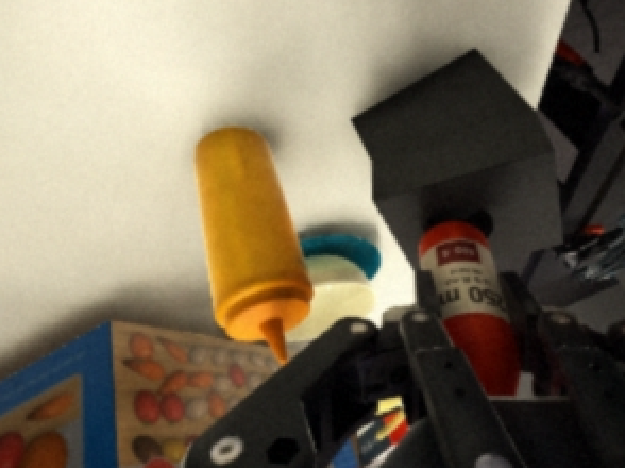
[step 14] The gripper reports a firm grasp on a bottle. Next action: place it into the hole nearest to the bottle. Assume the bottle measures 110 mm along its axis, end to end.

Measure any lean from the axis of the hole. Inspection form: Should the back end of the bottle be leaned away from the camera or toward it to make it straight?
The back end should be leaned 12° away from the camera.

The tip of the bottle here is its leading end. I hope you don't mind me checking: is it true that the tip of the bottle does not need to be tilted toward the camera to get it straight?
No

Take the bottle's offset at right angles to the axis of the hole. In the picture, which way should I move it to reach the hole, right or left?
right
